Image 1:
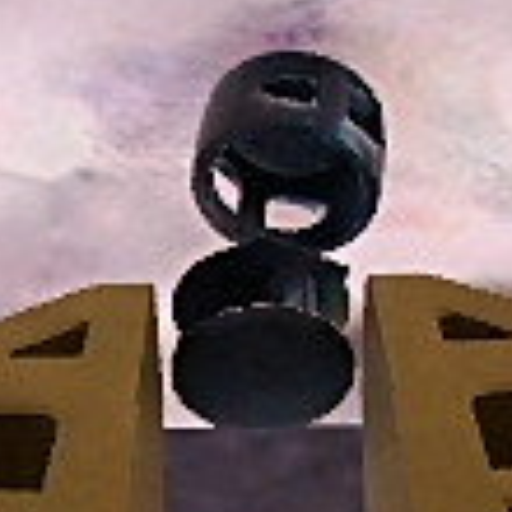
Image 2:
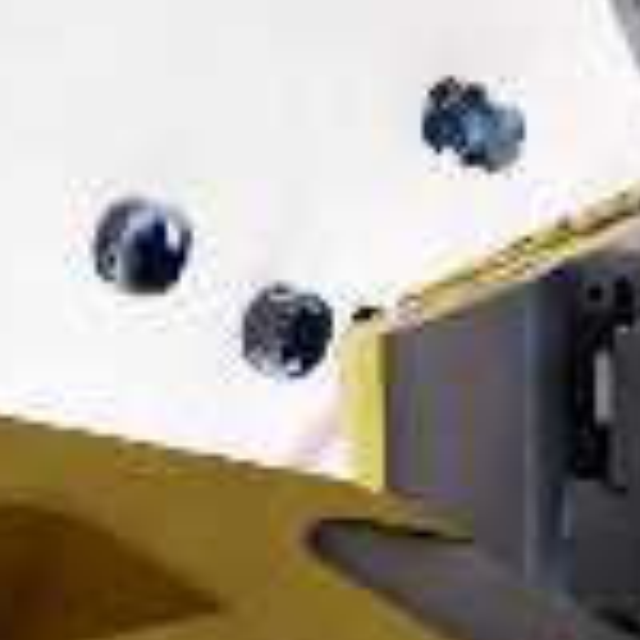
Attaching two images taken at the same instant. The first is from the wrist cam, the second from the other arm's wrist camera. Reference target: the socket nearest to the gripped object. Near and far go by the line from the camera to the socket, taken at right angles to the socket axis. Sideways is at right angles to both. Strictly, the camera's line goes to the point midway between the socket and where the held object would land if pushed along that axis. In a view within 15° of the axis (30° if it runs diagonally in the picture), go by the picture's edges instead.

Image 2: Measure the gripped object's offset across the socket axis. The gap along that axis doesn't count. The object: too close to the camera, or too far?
Too close

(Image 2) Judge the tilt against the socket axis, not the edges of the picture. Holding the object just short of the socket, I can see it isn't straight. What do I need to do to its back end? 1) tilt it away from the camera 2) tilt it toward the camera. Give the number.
2

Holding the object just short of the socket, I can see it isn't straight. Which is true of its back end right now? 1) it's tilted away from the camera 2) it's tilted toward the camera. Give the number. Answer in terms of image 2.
1

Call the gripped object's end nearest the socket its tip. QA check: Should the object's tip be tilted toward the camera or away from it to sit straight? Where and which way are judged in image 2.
The tip should be tilted 6° away from the camera.

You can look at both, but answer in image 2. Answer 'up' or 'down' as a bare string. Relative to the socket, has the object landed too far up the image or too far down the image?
up

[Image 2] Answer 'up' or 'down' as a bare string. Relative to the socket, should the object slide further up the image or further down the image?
down

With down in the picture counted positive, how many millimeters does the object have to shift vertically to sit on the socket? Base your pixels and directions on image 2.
3 mm

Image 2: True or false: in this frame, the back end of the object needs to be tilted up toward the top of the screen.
False

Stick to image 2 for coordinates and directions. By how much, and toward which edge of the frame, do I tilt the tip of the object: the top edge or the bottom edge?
4° toward the top edge

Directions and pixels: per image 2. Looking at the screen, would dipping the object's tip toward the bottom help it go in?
No
